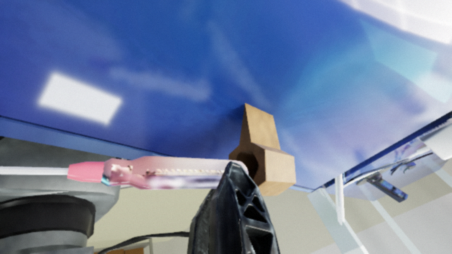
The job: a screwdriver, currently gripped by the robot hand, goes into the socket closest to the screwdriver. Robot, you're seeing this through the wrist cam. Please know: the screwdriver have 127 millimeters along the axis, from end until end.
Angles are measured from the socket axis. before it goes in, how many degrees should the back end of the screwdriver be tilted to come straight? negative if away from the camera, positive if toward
+8°
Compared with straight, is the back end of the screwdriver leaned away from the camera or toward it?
Away from the camera
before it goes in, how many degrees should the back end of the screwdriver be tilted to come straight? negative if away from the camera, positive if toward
+8°
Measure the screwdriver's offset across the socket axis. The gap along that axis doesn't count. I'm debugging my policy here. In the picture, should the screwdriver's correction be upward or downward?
Upward
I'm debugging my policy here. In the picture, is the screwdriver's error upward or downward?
Downward
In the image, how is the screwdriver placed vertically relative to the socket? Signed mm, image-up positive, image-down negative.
-5 mm
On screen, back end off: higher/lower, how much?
Lower, 3°
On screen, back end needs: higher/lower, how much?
Higher, 3°
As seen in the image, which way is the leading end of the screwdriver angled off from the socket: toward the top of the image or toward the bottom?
top
